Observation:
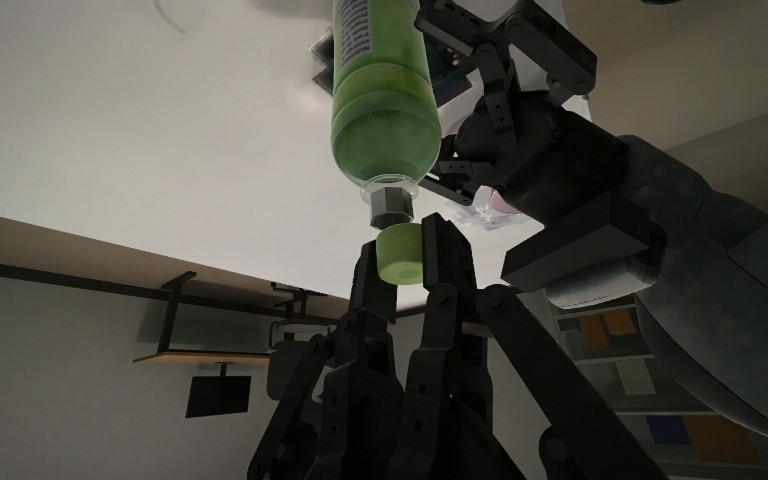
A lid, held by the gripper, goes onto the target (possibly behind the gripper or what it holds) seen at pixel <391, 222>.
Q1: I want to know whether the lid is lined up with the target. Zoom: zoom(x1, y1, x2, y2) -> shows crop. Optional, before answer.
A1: zoom(360, 120, 520, 280)
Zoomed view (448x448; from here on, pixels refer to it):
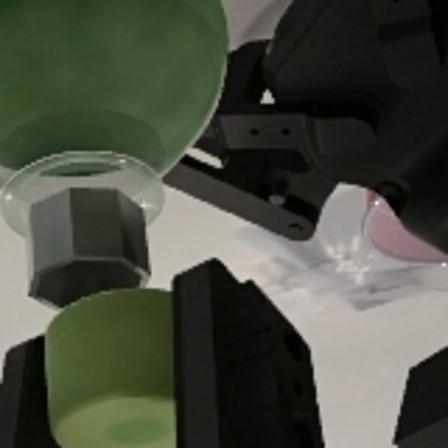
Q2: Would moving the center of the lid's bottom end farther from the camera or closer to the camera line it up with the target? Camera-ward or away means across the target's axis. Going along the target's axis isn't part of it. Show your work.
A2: Leading end at (130, 334), target at (88, 285)
Gap along the axis ≈ 16.3 mm
Pushed straight on, it lands at (122, 251)
Its miss has a component of 31.4 px closer to the camera
Scale that way ≈ 2.62 px/mm
Offset = 31.4 / 2.62 = 12.0 mm
Answer: farther
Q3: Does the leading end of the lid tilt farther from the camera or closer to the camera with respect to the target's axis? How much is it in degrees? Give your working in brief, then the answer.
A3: If it were straight, the lid would be seen about 65° from end-on
It's seen about 60° from end-on
Its tail end leans 65 - 60 = 5° closer to the camera, so its leading end points farther from the camera
Answer: 5° farther
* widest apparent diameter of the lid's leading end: 171 px
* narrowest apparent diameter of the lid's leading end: 85 px
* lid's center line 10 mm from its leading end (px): (134, 387)
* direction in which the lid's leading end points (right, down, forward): [-0.04, -0.86, 0.50]
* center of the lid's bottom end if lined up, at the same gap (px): (94, 364)
